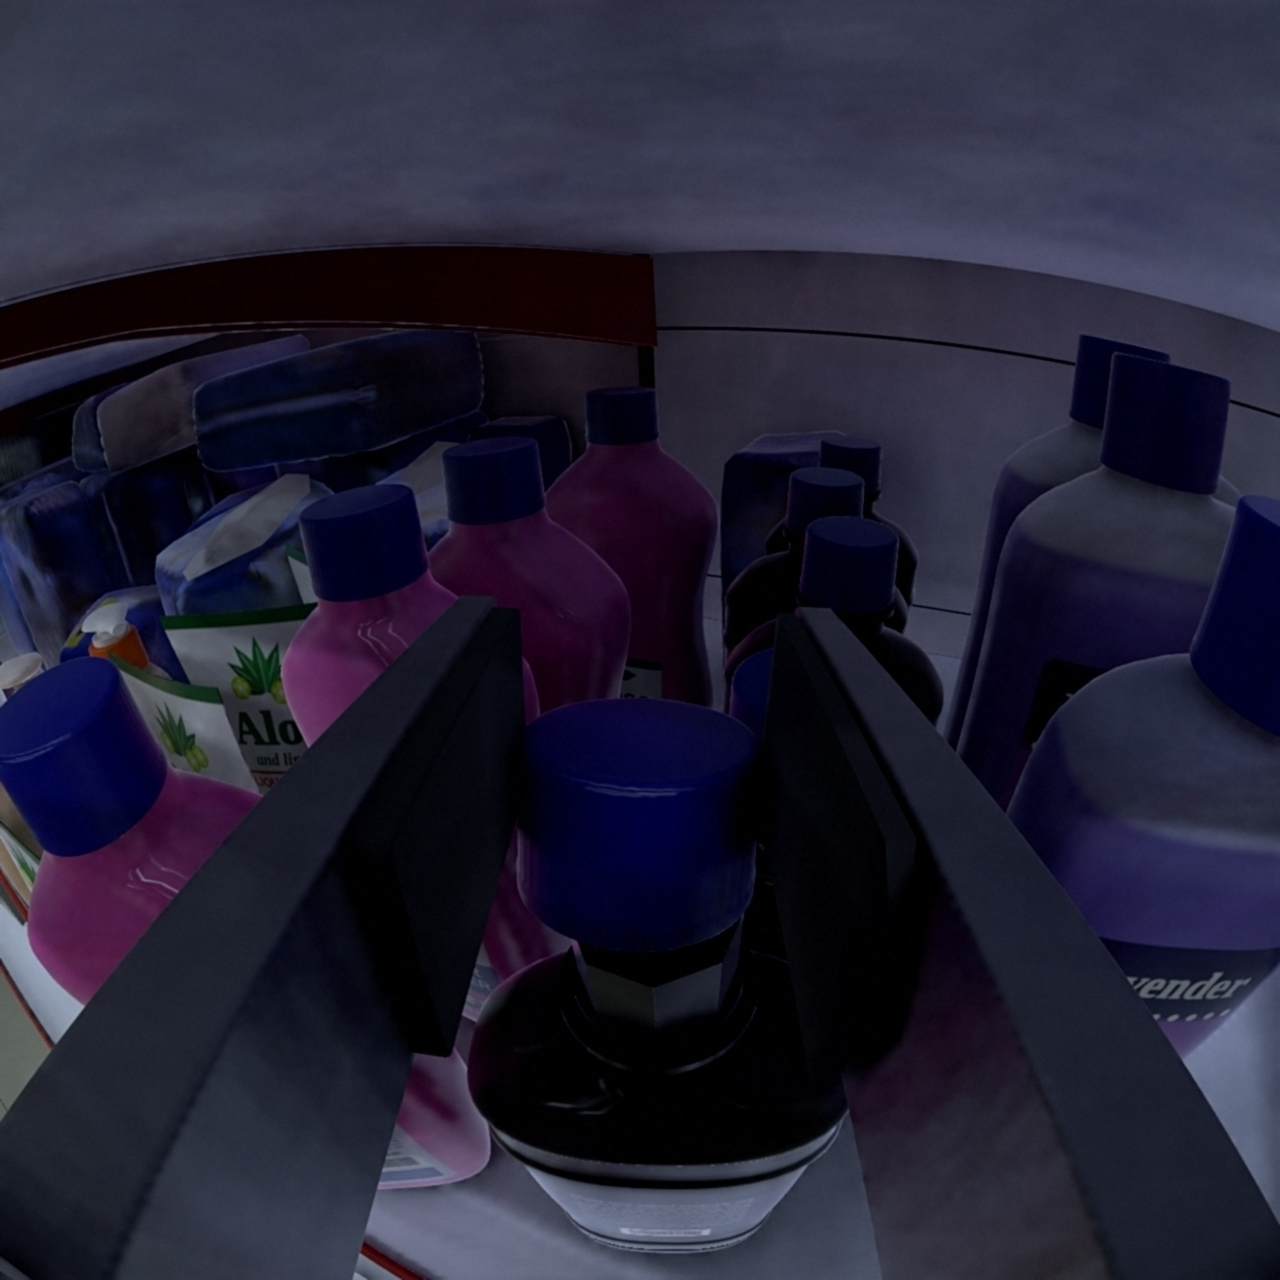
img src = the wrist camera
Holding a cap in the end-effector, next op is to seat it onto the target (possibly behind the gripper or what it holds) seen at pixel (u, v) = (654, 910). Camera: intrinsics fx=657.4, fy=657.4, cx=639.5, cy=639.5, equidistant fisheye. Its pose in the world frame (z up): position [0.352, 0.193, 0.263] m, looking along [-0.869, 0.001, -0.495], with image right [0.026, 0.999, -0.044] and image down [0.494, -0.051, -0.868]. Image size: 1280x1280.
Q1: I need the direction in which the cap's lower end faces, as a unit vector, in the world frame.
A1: [0.28, -0.08, -0.96]

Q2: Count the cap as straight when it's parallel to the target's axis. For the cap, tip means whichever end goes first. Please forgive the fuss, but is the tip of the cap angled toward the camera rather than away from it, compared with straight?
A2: Yes

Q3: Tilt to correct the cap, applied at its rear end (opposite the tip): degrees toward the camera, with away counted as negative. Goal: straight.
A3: 16.0°

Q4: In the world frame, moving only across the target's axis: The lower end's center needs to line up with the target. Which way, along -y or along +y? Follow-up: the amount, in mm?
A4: +y, 2.1 mm

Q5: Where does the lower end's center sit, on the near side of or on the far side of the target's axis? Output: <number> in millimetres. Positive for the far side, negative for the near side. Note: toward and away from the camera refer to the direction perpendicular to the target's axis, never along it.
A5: -0.3

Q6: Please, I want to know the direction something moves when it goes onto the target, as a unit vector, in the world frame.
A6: [0.00, 0.00, -1.00]

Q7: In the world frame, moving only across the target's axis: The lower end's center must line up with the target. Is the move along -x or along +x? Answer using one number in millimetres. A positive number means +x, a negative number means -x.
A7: -0.4

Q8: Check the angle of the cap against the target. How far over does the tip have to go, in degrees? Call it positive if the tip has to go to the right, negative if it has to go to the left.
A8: +5.0°

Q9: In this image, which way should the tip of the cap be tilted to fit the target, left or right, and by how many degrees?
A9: Right, 5.0 degrees

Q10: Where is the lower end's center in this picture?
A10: (635, 877)

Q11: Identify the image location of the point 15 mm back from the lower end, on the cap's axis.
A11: (639, 767)

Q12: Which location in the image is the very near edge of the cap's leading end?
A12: (642, 953)

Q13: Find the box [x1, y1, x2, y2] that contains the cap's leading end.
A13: [517, 821, 753, 953]

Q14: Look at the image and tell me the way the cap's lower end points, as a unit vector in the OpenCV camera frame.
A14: [-0.03, 0.97, 0.23]

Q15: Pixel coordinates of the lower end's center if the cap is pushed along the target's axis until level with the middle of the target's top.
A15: (638, 913)

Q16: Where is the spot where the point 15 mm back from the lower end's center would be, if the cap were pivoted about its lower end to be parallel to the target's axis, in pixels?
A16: (628, 788)
